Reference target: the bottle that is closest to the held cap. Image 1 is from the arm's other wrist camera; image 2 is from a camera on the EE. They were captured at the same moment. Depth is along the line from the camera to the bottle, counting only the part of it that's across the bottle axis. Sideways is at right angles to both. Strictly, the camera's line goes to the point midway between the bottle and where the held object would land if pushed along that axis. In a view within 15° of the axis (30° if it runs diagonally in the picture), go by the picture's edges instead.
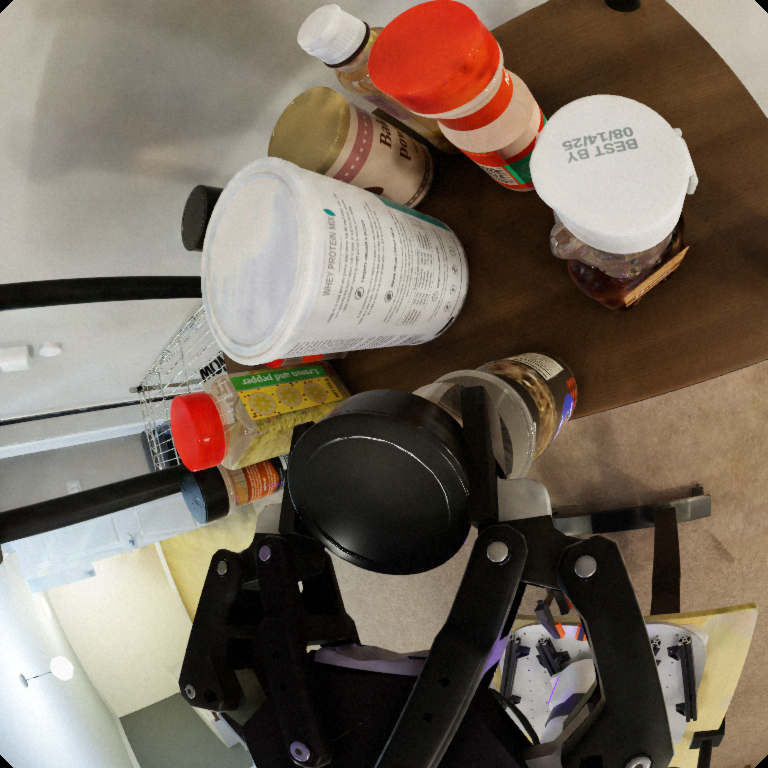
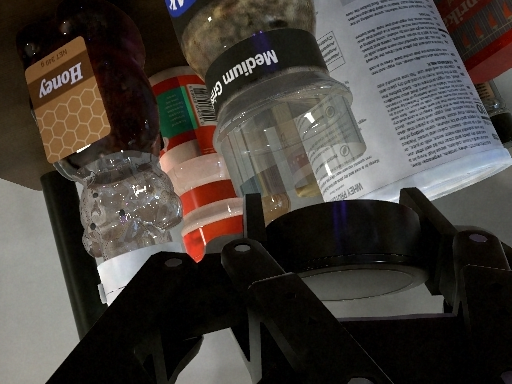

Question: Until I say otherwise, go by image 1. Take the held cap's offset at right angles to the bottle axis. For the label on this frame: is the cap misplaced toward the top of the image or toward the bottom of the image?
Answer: Top
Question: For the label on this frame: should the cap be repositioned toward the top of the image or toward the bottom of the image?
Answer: Bottom
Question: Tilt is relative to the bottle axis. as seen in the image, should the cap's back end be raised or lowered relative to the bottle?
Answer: it should be raised.
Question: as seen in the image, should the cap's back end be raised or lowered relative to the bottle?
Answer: it should be raised.
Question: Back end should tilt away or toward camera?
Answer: away
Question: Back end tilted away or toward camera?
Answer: toward
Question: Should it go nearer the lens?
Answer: Yes
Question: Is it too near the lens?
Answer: No
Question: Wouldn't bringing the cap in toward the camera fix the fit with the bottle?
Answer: Yes
